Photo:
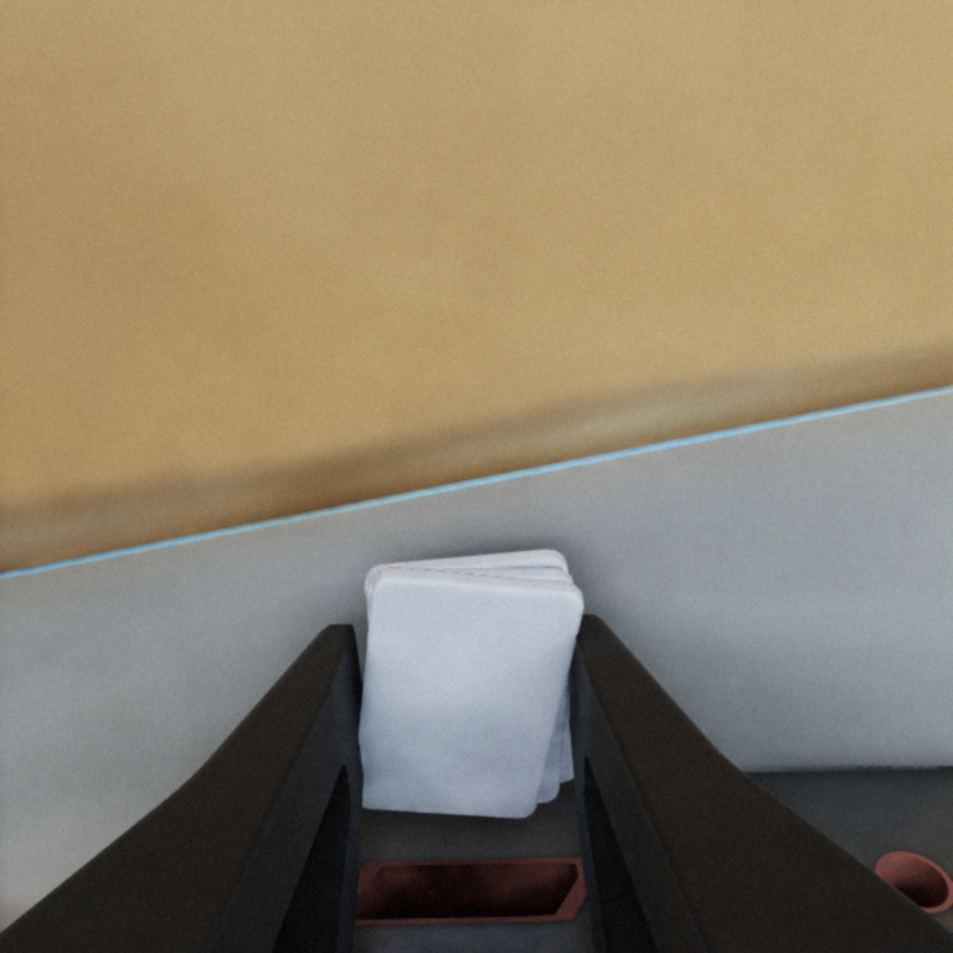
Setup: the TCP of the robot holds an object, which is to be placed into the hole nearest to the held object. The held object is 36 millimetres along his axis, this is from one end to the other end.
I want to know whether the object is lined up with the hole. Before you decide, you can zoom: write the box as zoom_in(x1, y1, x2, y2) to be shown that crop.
zoom_in(300, 373, 880, 953)
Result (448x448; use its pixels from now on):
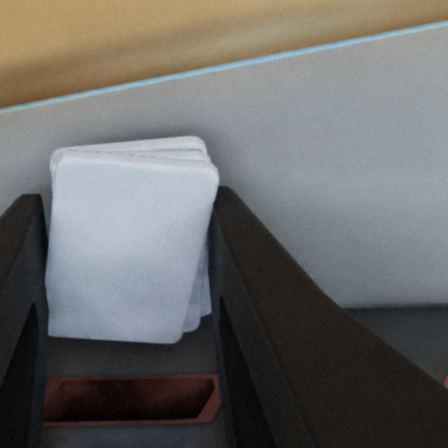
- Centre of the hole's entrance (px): (128, 399)
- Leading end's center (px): (130, 331)
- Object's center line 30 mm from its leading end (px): (131, 177)
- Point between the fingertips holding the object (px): (126, 222)
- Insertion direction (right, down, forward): [-0.01, 0.89, 0.45]
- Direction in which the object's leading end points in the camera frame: [-0.01, 0.85, 0.52]
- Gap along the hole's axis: 7.9 mm
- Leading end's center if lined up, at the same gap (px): (128, 361)
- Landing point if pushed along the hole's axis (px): (130, 368)

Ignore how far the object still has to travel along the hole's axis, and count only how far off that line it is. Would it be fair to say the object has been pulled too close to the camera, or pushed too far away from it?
pushed

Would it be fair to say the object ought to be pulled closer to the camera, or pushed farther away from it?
pulled

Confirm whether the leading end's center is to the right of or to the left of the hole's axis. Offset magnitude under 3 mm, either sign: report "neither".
neither

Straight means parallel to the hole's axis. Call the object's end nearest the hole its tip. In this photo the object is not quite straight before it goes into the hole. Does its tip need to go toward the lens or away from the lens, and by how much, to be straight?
Toward the lens, 5°

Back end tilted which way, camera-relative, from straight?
Toward the camera.
